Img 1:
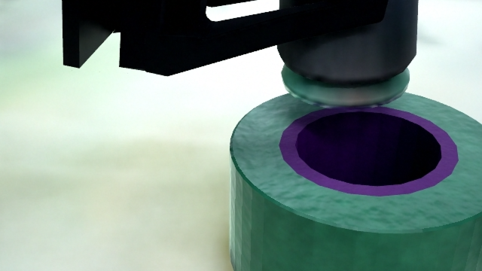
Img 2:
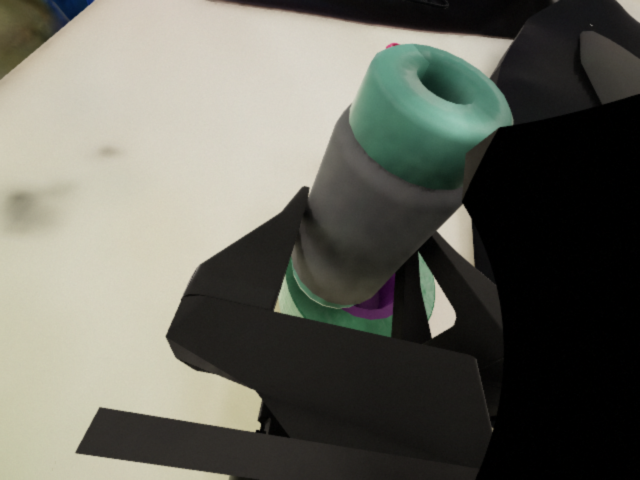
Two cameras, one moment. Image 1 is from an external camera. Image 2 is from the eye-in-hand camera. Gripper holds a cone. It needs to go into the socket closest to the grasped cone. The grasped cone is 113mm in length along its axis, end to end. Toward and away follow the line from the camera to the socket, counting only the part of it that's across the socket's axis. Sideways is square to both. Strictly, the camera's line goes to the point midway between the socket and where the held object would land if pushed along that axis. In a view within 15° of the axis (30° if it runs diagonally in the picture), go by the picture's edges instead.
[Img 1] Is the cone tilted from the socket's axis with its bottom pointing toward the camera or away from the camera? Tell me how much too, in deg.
0 deg

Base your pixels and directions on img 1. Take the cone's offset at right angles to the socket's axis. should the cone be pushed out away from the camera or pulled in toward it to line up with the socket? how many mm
pulled in toward the camera, 23.2 mm

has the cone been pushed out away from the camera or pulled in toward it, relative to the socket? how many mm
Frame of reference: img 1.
pushed out away from the camera, 23.2 mm

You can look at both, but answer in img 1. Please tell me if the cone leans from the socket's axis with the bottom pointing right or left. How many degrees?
Right, 1 deg
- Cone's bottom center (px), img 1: [344, 80]
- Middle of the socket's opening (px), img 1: [368, 145]
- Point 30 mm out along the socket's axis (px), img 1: [377, 71]
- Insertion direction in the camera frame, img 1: [-0.01, 0.86, 0.50]
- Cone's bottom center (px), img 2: [332, 267]
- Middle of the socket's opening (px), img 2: [363, 269]
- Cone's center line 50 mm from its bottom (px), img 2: [361, 219]
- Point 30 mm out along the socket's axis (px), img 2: [381, 246]
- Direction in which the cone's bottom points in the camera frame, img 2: [-0.21, 0.49, 0.84]
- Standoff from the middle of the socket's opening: 14.5 mm
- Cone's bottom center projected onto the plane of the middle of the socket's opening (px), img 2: [327, 277]
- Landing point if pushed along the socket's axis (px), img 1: [341, 113]

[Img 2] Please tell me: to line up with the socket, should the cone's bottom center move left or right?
Right

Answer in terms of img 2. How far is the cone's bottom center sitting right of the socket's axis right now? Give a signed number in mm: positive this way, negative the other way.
-16.0
